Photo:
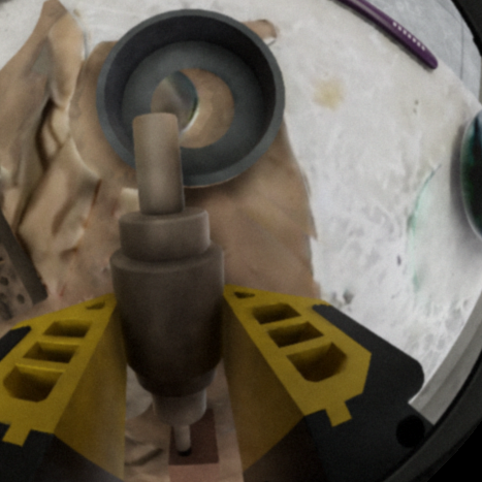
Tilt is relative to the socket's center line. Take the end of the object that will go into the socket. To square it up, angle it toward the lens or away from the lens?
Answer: Toward the lens
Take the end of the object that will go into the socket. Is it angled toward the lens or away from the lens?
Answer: Away from the lens
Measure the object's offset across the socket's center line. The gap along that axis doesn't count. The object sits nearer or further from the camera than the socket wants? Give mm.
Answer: Further, 2.1 mm.
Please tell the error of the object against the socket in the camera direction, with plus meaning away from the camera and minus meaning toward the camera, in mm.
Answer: +2.1 mm
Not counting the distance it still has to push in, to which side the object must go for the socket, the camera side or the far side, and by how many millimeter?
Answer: To the camera side, 2.1 mm.
